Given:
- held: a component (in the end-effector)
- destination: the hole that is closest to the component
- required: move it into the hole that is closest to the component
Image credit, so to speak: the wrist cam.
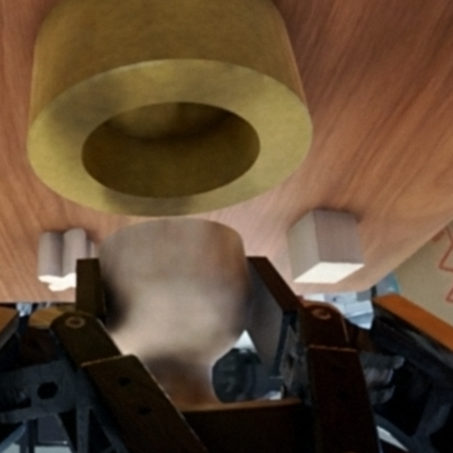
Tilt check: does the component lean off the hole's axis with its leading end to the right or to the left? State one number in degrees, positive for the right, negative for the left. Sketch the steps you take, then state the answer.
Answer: Leading end at [170, 249]
30 mm back along its center line: [176, 343]
If it were straight, that would be at [175, 343]
The difference has a component of 0.9 px to the right
At about 3.38 px/mm, that's 0.9 / 3.38 = 0.3 mm
Its rear end leans asin(0.3 / 30) = 1° that way, so its leading end points to the left
Answer: -1
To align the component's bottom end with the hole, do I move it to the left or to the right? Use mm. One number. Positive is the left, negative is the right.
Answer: -2.2
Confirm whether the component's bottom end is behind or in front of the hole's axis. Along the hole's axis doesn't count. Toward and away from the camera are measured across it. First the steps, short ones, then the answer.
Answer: Leading end at [170, 249], hole at [171, 156]
Gap along the axis ≈ 17.1 mm
Pushed straight in, it lands at [167, 201]
Its miss has a component of 44.1 px away from the viewer
Scale that way ≈ 1.59 px/mm
Offset = 44.1 / 1.59 = 27.7 mm
Answer: behind
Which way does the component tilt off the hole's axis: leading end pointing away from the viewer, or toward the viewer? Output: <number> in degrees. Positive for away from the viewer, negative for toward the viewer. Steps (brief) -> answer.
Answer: Leading end at [170, 249]
30 mm back along its center line: [176, 343]
If it were straight, that would be at [175, 343]
The difference has a component of 0.5 px toward the viewer
At about 0.7 px/mm, that's 0.5 / 0.7 = 0.7 mm
Its rear end leans asin(0.7 / 30) = 1° that way, so its leading end points away from the viewer
Answer: +1
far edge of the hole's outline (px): [173, 197]
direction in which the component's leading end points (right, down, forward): [-0.01, -0.90, 0.44]
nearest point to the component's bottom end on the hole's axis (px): [175, 211]
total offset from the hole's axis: 27.8 mm
